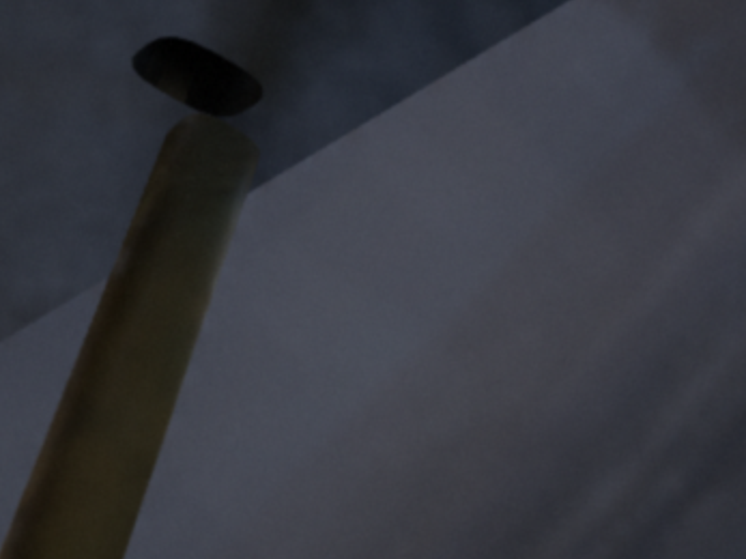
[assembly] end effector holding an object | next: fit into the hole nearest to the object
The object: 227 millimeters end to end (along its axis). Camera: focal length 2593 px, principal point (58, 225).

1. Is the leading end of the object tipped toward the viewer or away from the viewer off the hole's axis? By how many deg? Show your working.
If it were straight, the object would be seen about 64° from end-on
It's seen about 52° from end-on
Its rear end leans 64 - 52 = 12° toward the viewer, so its leading end points away from the viewer
=> 12 degrees away

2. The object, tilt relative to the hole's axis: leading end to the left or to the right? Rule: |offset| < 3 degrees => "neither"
neither

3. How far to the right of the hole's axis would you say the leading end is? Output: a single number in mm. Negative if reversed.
1.8

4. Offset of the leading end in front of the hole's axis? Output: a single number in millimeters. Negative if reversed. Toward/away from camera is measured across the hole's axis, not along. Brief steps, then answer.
Leading end at (212, 147), hole at (196, 77)
Gap along the axis ≈ 1.8 mm
Pushed straight in, it lands at (225, 113)
Its miss has a component of 23.0 px away from the viewer
Scale that way ≈ 10.09 px/mm
Offset = 23.0 / 10.09 = 2.3 mm
=> -2.3
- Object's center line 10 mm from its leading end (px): (148, 319)
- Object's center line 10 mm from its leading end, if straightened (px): (136, 338)
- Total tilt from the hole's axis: 12 degrees
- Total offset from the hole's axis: 2.9 mm
